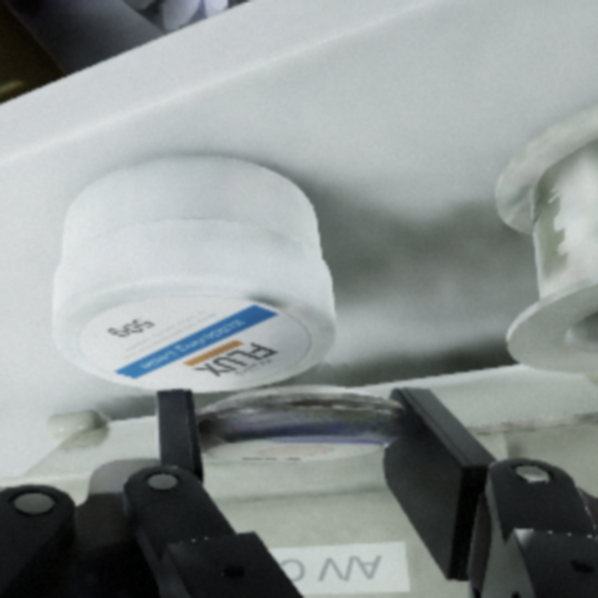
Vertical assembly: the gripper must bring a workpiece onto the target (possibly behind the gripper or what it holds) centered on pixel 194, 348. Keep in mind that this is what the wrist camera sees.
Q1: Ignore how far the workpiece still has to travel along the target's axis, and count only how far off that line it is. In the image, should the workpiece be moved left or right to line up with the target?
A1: Left
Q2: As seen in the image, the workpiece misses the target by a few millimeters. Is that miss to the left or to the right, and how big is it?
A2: To the right, 19.5 mm
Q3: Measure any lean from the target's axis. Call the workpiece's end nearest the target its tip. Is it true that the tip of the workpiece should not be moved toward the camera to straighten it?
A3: Yes
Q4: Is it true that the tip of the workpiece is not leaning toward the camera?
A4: No
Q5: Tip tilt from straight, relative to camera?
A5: 9° toward the camera.
